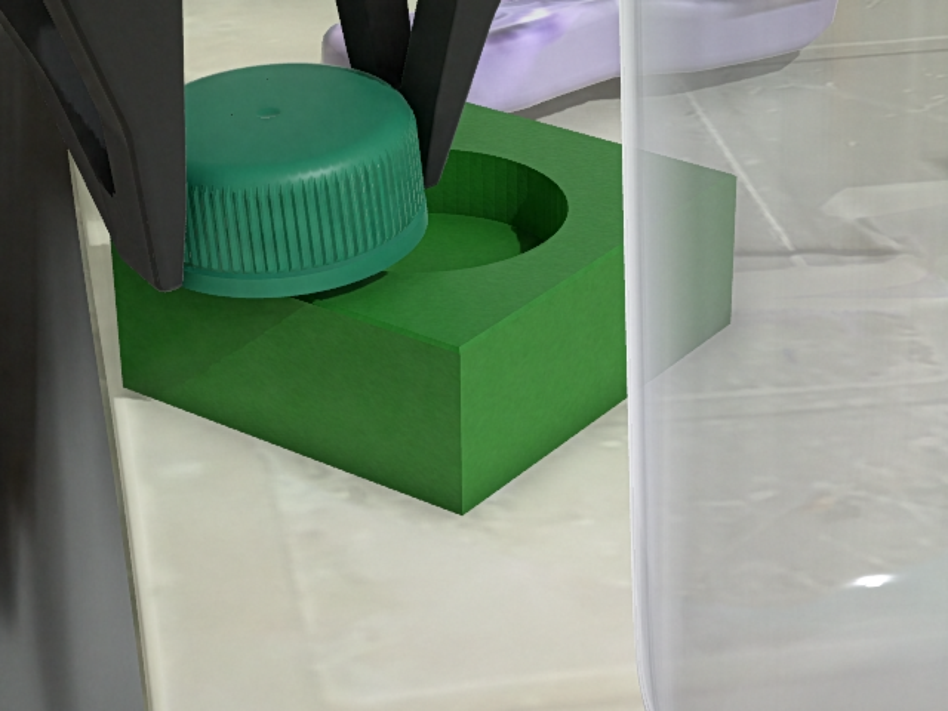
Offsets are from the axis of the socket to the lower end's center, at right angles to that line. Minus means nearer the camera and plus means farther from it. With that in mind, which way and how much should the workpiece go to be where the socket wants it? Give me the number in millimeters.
+11.9 mm
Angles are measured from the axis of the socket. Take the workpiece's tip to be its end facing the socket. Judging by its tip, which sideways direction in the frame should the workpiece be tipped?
Left
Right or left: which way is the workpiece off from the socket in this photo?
It's off to the left.
